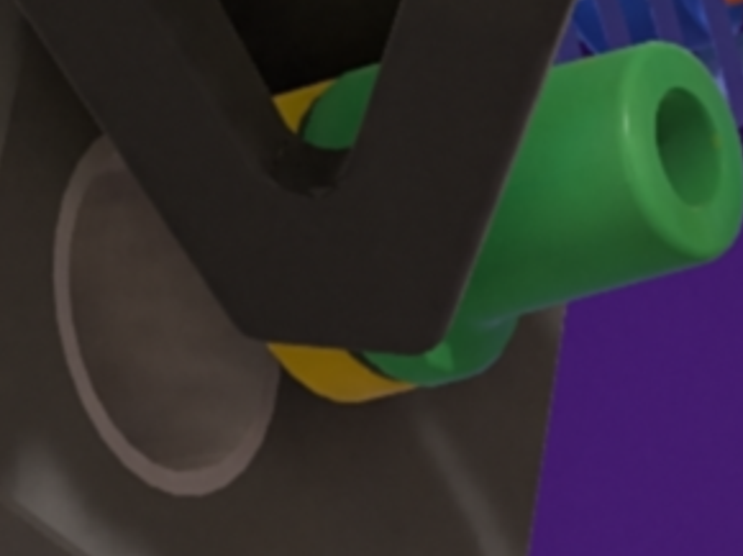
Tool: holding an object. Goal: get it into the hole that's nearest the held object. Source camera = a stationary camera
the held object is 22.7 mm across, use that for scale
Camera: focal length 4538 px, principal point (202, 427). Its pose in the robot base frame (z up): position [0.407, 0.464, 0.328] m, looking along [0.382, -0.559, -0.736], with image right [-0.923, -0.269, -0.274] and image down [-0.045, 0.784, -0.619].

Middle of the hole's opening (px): (170, 307)
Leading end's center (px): (318, 248)
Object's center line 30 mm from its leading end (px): (674, 152)
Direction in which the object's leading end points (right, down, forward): [-0.78, 0.19, 0.59]
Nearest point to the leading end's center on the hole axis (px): (248, 292)
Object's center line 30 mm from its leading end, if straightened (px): (684, 178)

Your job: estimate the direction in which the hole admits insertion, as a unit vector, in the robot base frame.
[0.96, 0.00, -0.29]

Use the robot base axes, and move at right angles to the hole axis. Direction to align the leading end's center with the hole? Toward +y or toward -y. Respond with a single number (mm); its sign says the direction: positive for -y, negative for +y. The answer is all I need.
-8.4

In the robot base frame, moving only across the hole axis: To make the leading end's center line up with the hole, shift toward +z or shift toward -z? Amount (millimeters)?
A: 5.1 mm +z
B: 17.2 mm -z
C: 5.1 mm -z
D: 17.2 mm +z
A

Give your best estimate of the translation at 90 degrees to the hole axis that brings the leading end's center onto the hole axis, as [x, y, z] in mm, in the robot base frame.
[1.5, 8.4, 5.1]

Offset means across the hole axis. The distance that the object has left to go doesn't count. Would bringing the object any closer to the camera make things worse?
No

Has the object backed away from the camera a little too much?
Yes

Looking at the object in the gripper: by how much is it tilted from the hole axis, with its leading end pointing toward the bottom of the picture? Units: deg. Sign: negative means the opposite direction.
+4

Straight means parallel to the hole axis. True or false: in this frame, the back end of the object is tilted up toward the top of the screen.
True
